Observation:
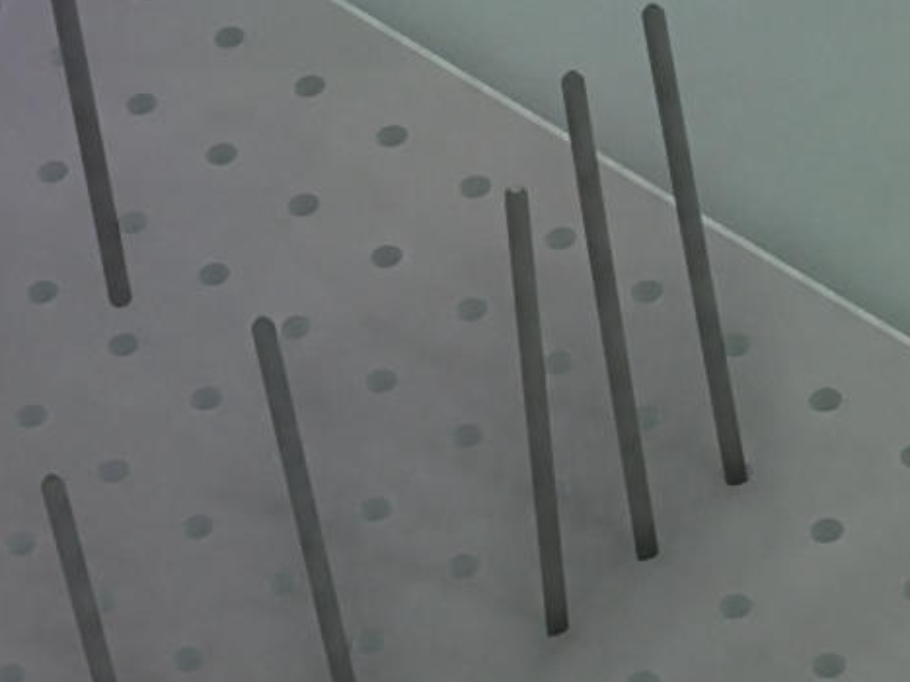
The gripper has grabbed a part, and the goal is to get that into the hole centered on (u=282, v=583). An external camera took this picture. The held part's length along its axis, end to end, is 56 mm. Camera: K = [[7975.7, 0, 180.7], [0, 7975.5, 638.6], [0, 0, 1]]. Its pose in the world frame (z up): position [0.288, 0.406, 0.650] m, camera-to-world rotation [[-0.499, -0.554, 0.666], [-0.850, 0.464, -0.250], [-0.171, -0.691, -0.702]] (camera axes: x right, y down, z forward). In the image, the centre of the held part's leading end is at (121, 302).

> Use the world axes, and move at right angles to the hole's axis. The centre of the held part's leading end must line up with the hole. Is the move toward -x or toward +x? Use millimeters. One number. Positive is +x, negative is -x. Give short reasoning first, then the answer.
Move to the right ≈ 6.8 mm, along [-0.36, -0.93, 0.00]
Move further from the camera ≈ 1.0 mm, along [0.93, -0.36, 0.00]
x: 6.8 × -0.36 + 1.0 × 0.93 = -1.5 mm
Final answer: -1.5

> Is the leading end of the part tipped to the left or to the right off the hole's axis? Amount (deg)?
2° left

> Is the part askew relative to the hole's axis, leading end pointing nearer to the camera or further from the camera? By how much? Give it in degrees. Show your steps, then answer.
If it were straight, the part would be seen about 48° from end-on
It's seen about 34° from end-on
Its upper end leans 48 - 34 = 14° nearer to the camera, so its leading end points further from the camera
Final answer: 14° further

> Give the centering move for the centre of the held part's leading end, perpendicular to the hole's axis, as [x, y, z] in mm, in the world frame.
[-1.5, -6.7, 0.0]

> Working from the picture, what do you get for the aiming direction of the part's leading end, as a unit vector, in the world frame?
[0.24, -0.06, -0.97]

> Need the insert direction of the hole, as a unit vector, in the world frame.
[0.00, 0.00, -1.00]

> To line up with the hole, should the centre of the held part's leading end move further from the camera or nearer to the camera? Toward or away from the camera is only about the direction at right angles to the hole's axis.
further

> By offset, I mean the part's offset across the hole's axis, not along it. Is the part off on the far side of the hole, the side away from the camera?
No
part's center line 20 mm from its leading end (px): (91, 148)
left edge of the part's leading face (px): (109, 304)
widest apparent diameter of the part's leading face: 23 px
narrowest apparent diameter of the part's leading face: 19 px
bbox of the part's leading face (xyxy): [109, 292, 132, 312]
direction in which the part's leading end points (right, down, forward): [0.10, 0.51, 0.86]
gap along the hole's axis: 32.7 mm
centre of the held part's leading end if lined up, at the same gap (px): (210, 271)
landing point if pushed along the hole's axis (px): (197, 614)
